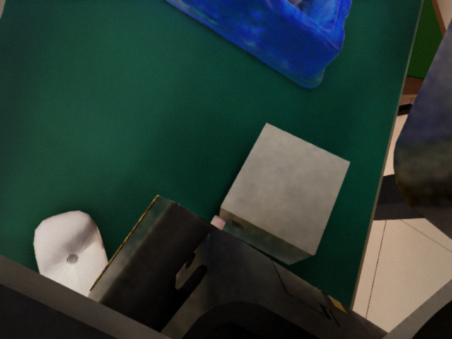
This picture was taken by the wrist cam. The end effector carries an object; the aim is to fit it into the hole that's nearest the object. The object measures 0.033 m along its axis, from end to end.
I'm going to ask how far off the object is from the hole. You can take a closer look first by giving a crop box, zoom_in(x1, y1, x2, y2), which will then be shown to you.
zoom_in(160, 160, 260, 260)
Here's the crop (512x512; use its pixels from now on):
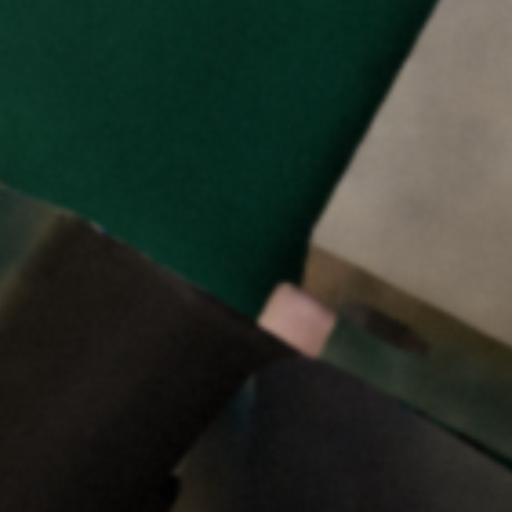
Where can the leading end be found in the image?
(309, 298)
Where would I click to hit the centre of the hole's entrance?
(384, 327)
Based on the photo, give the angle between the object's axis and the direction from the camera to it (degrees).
80.3°
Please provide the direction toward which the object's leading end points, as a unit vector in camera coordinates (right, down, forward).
[0.48, -0.82, 0.31]
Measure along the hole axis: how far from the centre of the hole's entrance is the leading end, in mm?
1.6 mm
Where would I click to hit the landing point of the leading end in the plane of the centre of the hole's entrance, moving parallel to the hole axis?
(319, 280)
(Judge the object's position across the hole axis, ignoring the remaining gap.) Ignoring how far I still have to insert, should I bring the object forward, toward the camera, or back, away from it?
I should bring it back.
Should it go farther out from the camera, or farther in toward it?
Farther out from the camera, 3.4 mm.
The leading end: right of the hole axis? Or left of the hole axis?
Left
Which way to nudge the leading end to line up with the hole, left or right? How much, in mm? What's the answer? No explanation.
Right, 6.3 mm
